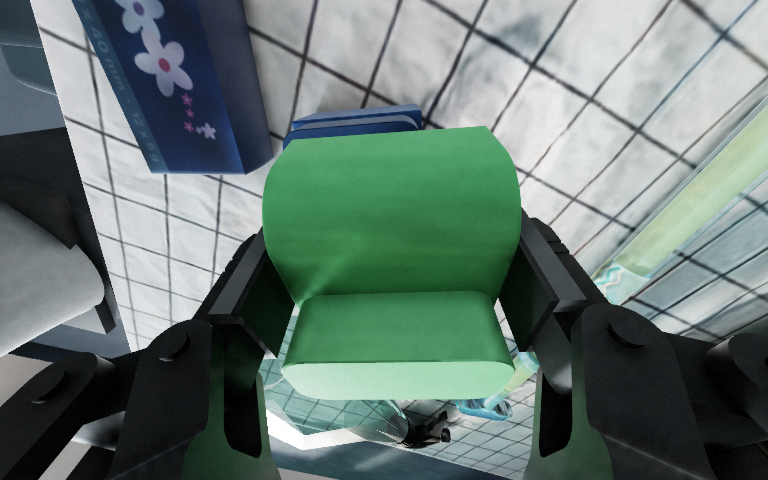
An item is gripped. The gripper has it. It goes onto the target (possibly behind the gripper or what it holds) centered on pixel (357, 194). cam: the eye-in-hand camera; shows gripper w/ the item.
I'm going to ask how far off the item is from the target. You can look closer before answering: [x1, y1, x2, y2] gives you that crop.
[290, 90, 660, 460]
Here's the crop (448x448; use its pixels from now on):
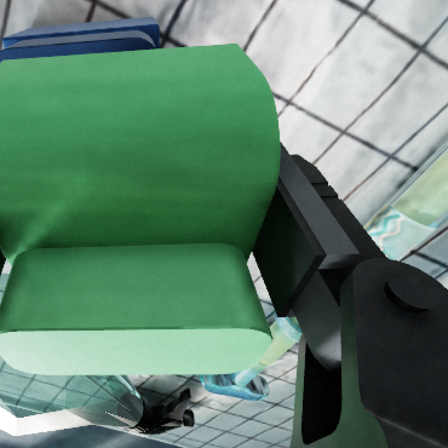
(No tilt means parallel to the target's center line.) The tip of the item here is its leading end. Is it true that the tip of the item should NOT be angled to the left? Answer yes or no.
yes
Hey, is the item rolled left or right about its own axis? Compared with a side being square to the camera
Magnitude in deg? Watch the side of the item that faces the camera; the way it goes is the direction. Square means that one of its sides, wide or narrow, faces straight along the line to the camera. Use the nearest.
left, 3°
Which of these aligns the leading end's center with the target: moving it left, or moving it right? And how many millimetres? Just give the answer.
left, 16.0 mm
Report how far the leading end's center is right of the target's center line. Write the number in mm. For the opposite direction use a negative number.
+16.0
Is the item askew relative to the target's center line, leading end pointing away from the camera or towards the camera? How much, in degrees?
towards, 9°
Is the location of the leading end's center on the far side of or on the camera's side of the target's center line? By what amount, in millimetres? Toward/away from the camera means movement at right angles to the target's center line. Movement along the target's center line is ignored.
camera's side, 4.2 mm
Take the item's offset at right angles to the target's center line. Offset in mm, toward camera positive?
4.2 mm
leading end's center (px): (123, 148)
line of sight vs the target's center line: 24°
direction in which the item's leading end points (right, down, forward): [0.02, -0.67, 0.74]
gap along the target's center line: 19.2 mm
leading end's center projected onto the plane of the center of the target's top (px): (124, 126)
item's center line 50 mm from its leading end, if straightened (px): (115, 265)
